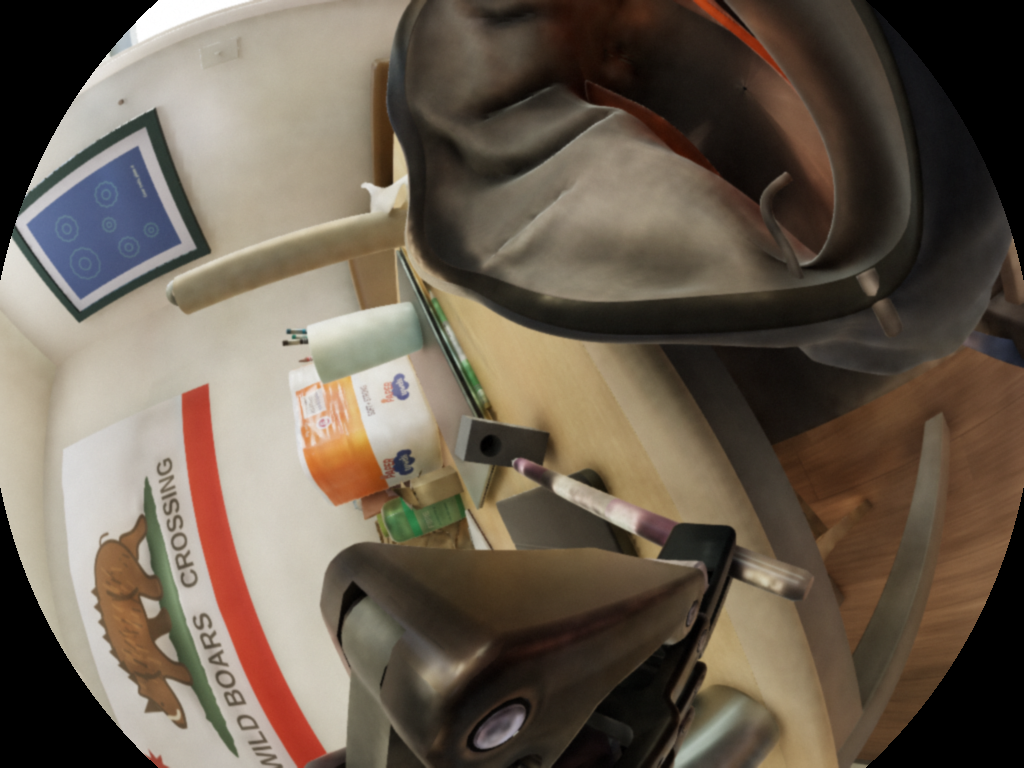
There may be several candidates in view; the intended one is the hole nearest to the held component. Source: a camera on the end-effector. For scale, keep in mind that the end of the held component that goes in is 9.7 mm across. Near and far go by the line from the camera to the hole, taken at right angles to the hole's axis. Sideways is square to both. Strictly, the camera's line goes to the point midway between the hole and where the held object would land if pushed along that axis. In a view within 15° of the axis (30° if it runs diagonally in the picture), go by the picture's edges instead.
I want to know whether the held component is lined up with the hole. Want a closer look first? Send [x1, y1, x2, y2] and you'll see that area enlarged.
[460, 410, 560, 510]
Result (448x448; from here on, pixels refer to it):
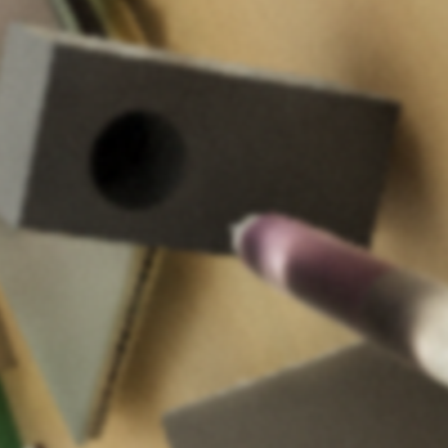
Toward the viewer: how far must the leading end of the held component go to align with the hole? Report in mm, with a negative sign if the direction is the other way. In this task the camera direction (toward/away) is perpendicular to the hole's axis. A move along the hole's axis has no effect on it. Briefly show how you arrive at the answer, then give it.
Leading end at (233,227), hole at (138,160)
Gap along the axis ≈ 18.4 mm
Pushed straight in, it lands at (185,200)
Its miss has a component of 60.1 px away from the viewer
Scale that way ≈ 5.91 px/mm
Offset = 60.1 / 5.91 = 10.2 mm
Final answer: 10.2
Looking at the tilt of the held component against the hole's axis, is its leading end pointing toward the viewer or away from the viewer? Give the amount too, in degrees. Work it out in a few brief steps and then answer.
Leading end at (233,227)
50 mm back along its center line: (414,317)
If it were straight, that would be at (403,324)
The difference has a component of 6.4 px away from the viewer
At about 6.92 px/mm, that's 6.4 / 6.92 = 0.9 mm
Its back end leans asin(0.9 / 50) = 1° that way, so its leading end points toward the viewer
Final answer: Toward, 1 degree
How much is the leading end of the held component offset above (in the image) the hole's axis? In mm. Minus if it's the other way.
-1.7
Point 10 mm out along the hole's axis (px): (162,174)
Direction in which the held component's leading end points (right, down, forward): [-0.43, -0.03, 0.90]
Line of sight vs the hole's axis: 24 degrees
